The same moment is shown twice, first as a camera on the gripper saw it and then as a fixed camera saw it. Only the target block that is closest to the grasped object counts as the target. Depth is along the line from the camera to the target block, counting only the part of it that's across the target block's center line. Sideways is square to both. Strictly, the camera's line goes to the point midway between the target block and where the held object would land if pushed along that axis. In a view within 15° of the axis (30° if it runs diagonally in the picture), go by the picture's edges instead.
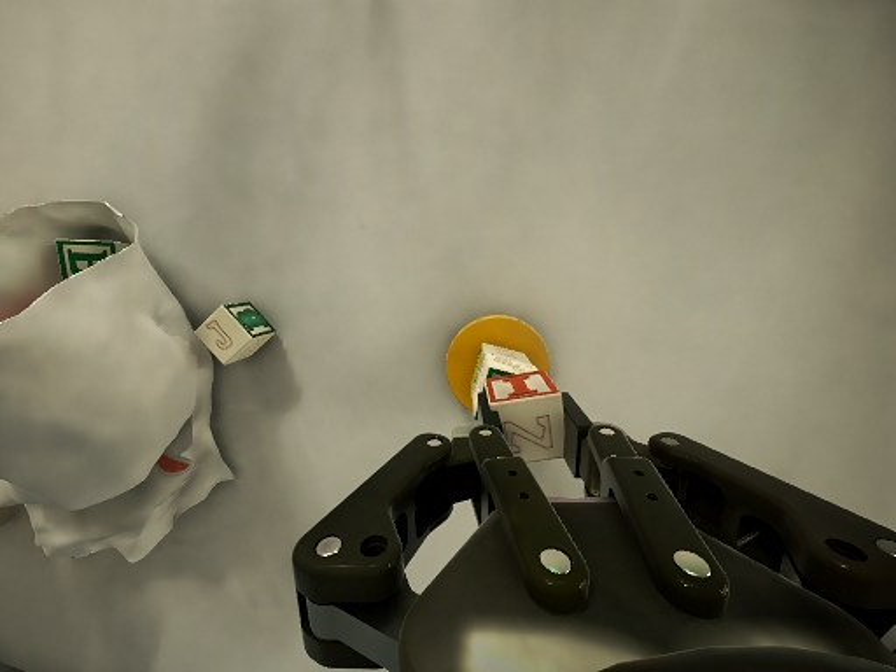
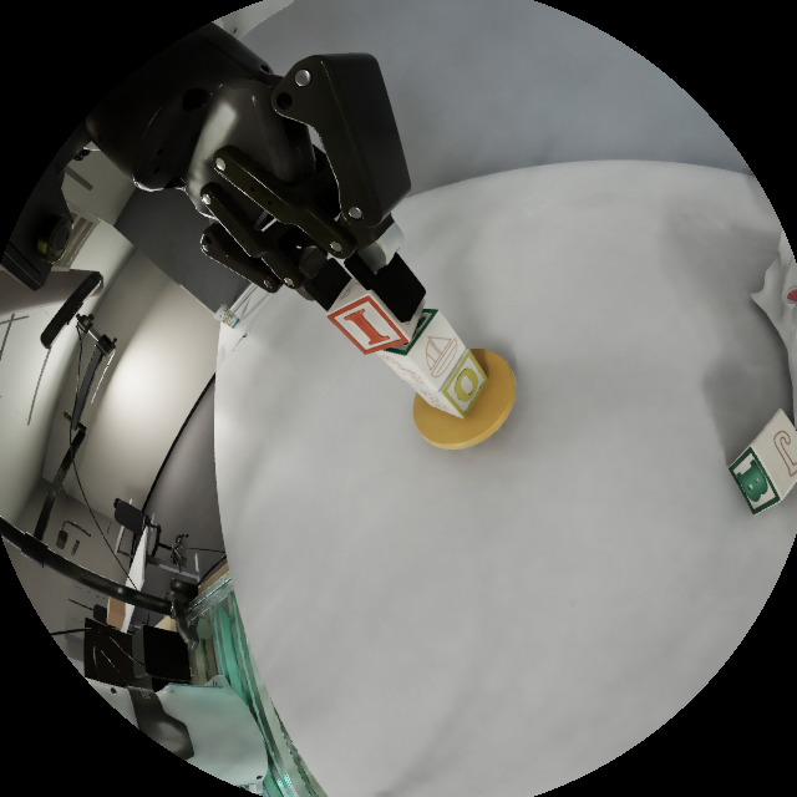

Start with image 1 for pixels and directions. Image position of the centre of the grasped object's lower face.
[517, 401]

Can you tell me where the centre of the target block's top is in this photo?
[509, 400]

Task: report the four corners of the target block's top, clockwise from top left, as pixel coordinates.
[488, 365], [546, 381], [529, 435], [472, 420]

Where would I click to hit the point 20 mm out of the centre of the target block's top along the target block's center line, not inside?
[514, 416]

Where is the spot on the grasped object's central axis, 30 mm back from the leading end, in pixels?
[529, 431]

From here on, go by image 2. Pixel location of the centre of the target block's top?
[403, 328]

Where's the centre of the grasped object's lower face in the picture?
[395, 328]

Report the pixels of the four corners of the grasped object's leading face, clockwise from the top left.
[384, 316], [427, 301], [411, 342], [364, 356]

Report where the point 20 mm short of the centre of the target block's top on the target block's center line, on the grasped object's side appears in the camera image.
[379, 301]

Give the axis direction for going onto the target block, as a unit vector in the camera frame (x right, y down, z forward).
[0.57, 0.51, 0.64]

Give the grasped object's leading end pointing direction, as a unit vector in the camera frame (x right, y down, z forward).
[0.58, 0.56, 0.60]

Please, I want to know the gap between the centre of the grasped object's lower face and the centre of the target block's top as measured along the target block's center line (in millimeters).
1.3 mm

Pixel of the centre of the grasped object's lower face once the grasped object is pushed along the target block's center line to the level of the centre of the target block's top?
[397, 329]

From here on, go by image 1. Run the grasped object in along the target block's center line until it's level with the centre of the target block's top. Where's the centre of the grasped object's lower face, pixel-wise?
[517, 400]

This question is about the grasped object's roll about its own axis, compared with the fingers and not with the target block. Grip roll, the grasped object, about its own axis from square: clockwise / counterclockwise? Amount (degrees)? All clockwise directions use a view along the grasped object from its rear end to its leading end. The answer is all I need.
counterclockwise, 9 degrees

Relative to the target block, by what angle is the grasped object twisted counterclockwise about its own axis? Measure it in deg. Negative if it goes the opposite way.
24

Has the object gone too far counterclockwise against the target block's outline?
Yes

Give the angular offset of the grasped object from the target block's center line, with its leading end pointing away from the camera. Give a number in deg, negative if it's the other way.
-3

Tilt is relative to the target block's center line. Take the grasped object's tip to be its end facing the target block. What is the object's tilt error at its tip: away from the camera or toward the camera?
The tip is off by 3° toward the camera.
